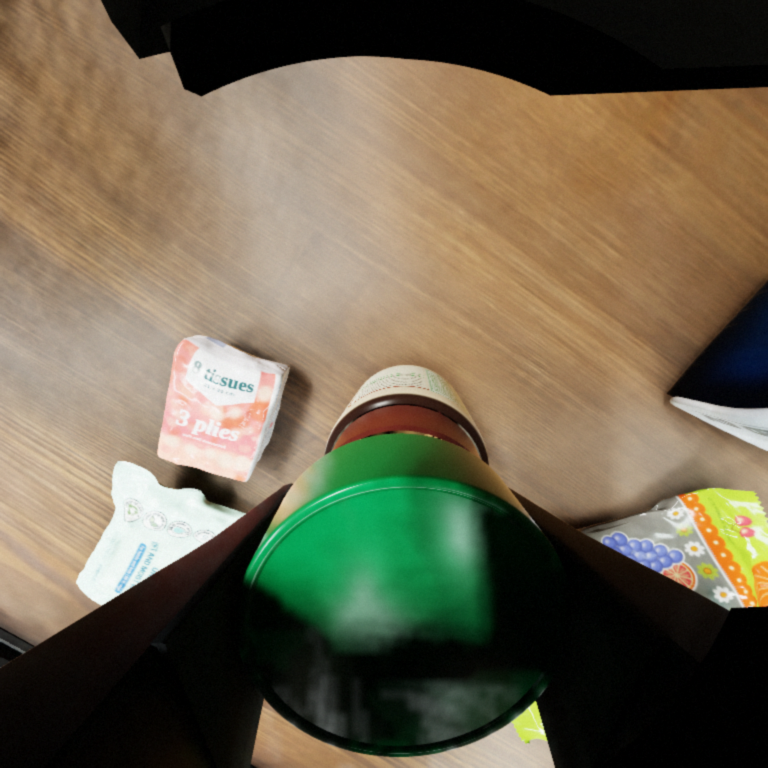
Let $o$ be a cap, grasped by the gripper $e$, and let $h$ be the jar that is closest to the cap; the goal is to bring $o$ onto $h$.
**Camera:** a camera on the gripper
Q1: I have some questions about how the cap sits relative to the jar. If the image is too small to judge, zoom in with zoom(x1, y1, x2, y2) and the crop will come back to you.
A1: zoom(230, 330, 640, 740)
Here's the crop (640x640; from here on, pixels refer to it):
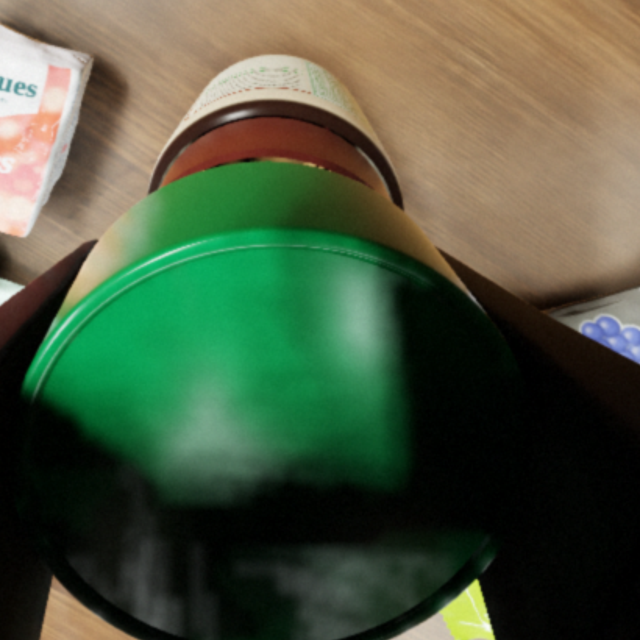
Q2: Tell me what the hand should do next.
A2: Tilt the cap's tail end 6° left and 5° away from the camera, pivoting on its leading end. Move the cap 0.6 mm right. Then push it straight on.
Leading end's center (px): (262,347)
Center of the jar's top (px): (269,278)
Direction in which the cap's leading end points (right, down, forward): [-0.02, -0.18, 0.98]
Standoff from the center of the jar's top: 17.5 mm
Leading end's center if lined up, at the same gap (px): (266,348)
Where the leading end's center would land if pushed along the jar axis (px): (266,277)
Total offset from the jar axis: 0.7 mm
